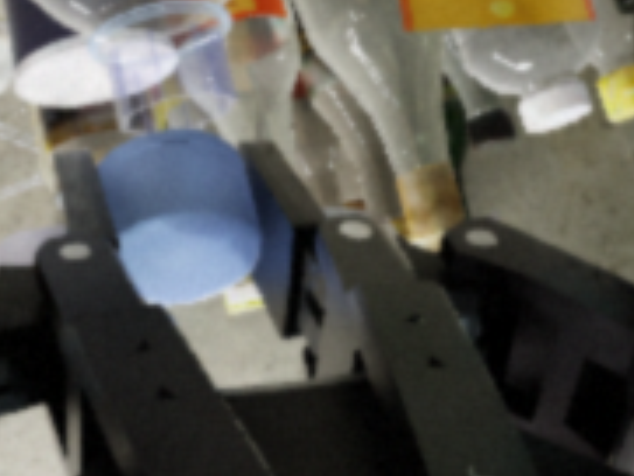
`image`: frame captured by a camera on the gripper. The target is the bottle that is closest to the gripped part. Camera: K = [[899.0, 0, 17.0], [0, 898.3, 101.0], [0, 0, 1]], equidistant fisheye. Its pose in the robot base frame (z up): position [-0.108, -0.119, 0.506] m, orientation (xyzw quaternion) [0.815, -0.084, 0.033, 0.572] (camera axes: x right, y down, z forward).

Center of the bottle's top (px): (177, 114)
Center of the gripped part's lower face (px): (167, 183)
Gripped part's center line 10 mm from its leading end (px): (175, 224)
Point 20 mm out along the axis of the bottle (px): (198, 210)
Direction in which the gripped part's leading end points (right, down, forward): [-0.04, -0.69, 0.72]
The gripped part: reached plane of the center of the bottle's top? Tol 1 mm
No
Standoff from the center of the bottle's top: 15 mm
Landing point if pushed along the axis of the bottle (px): (151, 110)
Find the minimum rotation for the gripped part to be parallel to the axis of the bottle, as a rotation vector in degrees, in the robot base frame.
[26, 3, 0]
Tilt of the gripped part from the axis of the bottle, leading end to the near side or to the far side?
Far side
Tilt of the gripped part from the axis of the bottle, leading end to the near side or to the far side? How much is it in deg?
26° to the far side
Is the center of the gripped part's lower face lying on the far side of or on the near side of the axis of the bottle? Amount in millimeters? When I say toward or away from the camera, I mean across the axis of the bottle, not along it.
Unclear from this view: probably between 11 mm to the near side and 1 mm to the near side. A closer look or another angle would help.
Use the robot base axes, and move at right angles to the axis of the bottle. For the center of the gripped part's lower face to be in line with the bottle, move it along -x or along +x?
+x
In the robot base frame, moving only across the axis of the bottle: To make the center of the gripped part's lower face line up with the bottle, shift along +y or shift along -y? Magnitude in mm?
6 mm -y
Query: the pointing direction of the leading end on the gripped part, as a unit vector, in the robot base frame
[0.05, -0.44, -0.90]
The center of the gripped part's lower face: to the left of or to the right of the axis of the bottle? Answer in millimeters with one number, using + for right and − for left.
-5
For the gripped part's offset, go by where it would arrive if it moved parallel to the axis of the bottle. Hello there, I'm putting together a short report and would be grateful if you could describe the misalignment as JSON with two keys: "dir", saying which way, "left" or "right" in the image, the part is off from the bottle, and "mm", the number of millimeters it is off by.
{"dir": "left", "mm": 5}
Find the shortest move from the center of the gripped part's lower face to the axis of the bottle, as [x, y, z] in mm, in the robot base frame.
[5.6, -6.0, 0.0]
